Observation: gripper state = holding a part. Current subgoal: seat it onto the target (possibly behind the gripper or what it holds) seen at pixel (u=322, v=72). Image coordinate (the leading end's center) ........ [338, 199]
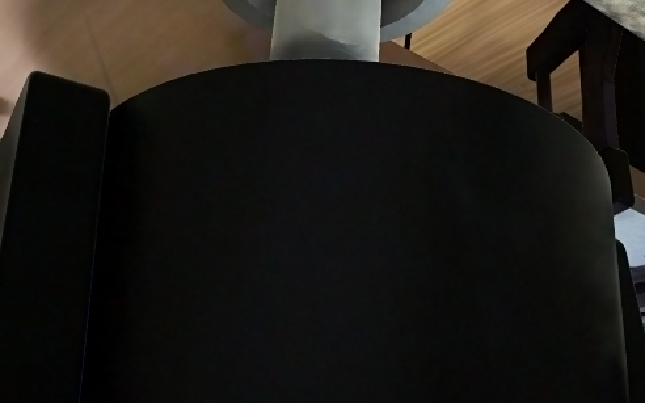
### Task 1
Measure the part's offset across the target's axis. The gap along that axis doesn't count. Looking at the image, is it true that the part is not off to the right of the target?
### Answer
No
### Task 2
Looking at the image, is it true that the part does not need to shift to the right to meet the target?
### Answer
Yes
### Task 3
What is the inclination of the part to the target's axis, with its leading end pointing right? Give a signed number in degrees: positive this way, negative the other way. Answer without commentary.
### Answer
-1
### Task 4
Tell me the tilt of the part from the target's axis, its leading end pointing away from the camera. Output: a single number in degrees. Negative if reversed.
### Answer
-1
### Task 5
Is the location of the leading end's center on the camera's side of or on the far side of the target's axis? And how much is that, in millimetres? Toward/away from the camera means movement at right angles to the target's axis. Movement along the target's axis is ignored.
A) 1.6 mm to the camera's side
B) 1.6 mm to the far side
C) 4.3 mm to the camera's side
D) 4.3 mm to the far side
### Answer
A
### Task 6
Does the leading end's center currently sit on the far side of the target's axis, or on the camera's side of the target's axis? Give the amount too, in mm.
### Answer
1.6 mm to the camera's side
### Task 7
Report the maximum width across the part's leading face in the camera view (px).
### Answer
527
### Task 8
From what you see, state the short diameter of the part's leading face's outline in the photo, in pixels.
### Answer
232
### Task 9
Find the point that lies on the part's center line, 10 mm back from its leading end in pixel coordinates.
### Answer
[332, 294]
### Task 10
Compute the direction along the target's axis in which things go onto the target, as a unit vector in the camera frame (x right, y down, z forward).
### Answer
[0.10, -0.87, 0.49]
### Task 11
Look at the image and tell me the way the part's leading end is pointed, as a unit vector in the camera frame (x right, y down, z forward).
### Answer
[0.09, -0.87, 0.48]
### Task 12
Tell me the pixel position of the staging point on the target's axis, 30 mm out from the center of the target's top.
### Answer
[300, 335]
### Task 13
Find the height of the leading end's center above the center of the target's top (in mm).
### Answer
16.2
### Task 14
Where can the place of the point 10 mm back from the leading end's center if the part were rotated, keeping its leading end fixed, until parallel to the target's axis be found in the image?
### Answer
[331, 294]
